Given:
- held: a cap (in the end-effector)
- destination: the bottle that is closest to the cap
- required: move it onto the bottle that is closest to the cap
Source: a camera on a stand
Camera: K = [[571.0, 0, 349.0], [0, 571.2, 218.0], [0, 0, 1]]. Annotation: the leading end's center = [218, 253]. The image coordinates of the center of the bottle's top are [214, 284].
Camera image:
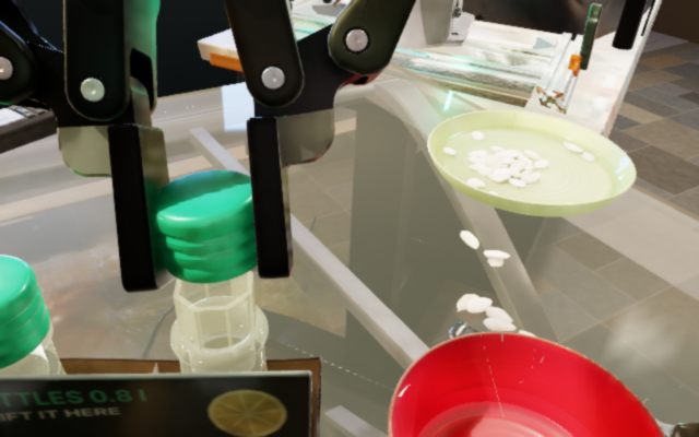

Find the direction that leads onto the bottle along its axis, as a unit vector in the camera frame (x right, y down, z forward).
[-0.04, 0.83, 0.56]
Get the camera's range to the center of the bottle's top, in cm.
14.7 cm
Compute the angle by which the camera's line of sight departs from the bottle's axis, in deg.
50°
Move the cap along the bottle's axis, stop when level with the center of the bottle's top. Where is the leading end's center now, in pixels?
[220, 274]
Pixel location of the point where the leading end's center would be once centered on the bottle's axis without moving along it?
[211, 262]
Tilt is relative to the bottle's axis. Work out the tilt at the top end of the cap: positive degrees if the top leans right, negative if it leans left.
-5°
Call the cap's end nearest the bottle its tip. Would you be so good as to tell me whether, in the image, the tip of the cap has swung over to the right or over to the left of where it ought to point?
It has swung 5° over to the right.
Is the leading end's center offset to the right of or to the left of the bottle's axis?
Right
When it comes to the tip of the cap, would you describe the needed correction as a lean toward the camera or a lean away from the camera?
Away
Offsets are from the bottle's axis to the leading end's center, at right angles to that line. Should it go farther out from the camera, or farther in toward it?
Farther in toward the camera, 3.3 mm.
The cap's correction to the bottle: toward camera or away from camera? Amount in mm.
Toward camera, 3.3 mm.
